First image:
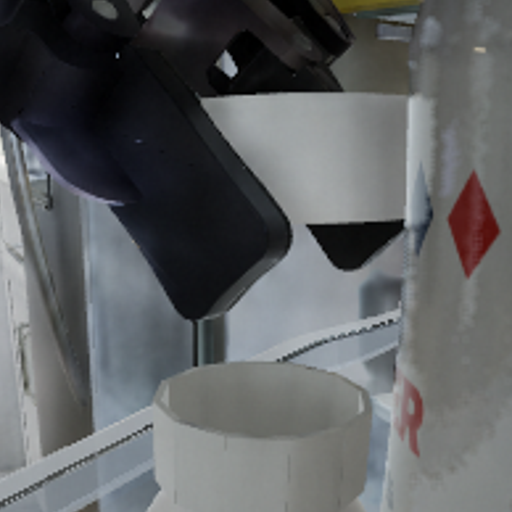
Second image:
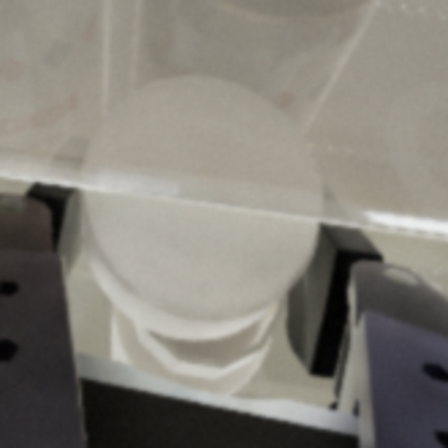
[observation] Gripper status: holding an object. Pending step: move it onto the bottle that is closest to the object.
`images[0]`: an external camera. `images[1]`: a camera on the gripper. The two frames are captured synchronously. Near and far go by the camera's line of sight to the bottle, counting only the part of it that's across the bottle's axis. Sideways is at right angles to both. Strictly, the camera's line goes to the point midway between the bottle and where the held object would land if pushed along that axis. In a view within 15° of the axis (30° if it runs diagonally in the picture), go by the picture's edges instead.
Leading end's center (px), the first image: [300, 208]
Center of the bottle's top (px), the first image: [263, 394]
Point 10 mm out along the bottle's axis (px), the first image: [265, 338]
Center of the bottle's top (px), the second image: [208, 273]
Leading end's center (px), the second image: [191, 213]
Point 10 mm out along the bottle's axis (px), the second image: [214, 260]
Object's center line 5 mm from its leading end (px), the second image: [194, 205]
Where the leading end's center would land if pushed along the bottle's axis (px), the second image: [174, 261]
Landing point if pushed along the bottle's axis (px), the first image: [294, 382]
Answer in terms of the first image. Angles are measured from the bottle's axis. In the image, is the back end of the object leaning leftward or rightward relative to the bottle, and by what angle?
Leftward, 3°
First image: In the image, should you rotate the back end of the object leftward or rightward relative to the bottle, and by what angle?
Rightward, 3°
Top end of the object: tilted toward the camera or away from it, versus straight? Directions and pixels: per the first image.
Away
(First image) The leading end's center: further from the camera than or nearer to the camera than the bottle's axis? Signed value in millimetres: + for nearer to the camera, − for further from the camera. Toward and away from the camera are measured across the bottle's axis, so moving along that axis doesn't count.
-6
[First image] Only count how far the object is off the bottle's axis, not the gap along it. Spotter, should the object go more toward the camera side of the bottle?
Yes
